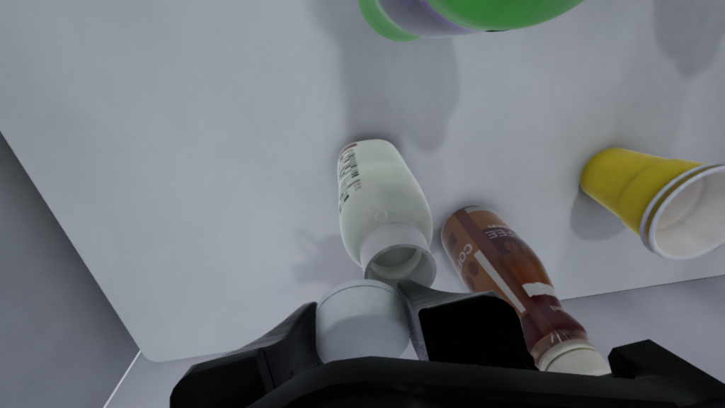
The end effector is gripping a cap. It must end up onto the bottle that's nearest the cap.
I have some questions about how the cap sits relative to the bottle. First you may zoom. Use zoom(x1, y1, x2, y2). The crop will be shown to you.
zoom(240, 138, 510, 408)
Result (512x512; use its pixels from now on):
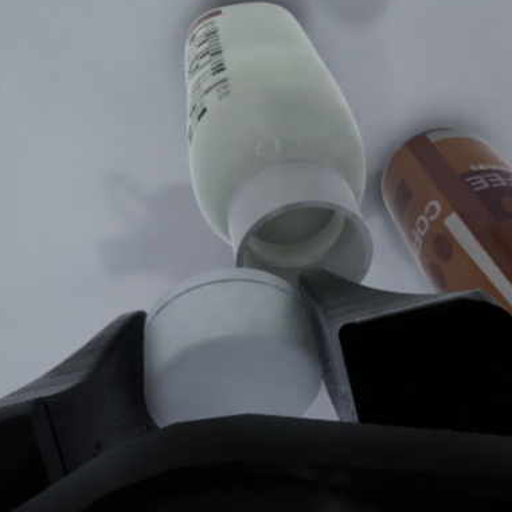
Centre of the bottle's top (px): [304, 259]
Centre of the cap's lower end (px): [226, 329]
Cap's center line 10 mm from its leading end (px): [231, 364]
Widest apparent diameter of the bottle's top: 140 px
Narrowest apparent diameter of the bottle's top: 109 px
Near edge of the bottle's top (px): [296, 201]
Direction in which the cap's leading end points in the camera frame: [-0.11, -0.49, 0.86]
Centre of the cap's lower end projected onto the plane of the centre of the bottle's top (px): [224, 308]
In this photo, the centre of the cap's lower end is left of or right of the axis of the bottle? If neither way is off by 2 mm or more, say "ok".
Left
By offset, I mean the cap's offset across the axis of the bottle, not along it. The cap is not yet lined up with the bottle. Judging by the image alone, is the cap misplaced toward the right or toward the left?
Toward the left
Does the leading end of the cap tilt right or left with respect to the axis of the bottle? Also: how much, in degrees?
1 deg left
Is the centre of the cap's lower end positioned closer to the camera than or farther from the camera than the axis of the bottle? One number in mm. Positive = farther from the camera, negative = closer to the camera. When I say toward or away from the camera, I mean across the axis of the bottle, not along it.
10
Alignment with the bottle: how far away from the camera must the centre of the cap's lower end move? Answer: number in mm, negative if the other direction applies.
-10
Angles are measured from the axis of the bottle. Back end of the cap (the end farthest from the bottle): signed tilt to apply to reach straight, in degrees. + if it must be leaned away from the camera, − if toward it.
-4°
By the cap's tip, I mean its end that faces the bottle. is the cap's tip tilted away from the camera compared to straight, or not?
no
